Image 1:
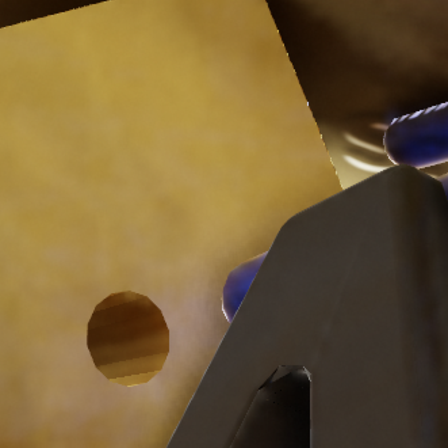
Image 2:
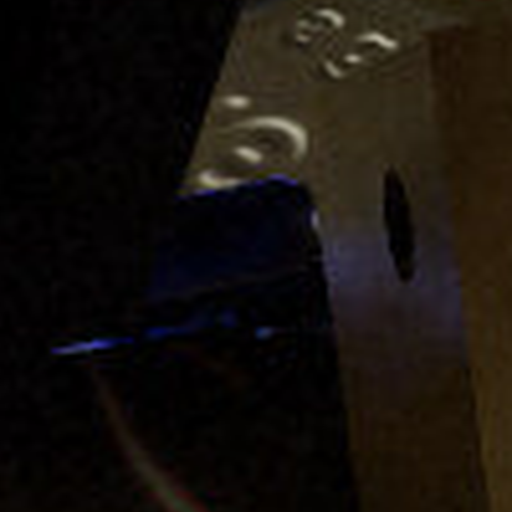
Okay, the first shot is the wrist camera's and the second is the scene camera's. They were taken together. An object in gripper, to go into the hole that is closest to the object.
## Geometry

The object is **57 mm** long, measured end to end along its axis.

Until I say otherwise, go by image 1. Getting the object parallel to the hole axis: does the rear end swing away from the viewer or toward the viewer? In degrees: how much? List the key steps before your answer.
If it were straight, the object would be seen about 34° from end-on
It's seen about 36° from end-on
Its rear end leans 36 - 34 = 2° away from the viewer, so its leading end points toward the viewer
So: Toward, 2°
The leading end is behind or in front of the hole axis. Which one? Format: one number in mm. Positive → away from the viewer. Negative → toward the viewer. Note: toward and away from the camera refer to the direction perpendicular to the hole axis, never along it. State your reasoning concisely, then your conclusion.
Image 1: leading end at (244,304), hole at (129,338)
Image 2: leading end at (316,218), hole at (398,225)
Let g be the gap along the axis, d the offset away from image 1's camera, and s the offset downward in image 1
s ≈ -0.5 mm
In image 1 it looks 10.6 mm out along the axis: 0.47 g + 0.88 d = 10.6
In image 2 it looks 5.9 mm out along the axis: 0.97 g + 0.22 d - 0.04 s = 5.9
Solving: g = 3.8 mm, d = 10.0 mm
So: +10.0
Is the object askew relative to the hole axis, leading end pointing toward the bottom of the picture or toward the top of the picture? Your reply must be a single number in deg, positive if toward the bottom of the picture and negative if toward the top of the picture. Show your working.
Leading end at (244,304)
10 mm back along its center line: (311,278)
If it were straight, that would be at (310,288)
The difference has a component of 9.5 px toward the top of the picture
At about 12.39 px/mm, that's 9.5 / 12.39 = 0.8 mm
Its rear end leans asin(0.8 / 10) = 5° that way, so its leading end points toward the bottom of the picture
So: +5
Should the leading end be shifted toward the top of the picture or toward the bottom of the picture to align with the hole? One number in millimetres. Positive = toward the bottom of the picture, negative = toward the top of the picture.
+0.5
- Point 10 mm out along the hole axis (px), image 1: (186,324)
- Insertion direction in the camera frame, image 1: [-0.53, 0.26, 0.81]
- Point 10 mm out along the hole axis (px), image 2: (257,244)
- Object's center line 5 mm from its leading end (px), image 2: (249,232)
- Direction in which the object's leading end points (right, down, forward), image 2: [0.96, -0.23, 0.16]
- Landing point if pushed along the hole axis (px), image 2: (366,211)
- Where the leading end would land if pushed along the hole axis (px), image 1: (221,310)
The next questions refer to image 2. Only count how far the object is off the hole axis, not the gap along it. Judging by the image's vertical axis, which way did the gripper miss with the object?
Up
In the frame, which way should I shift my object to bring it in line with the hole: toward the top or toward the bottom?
bottom
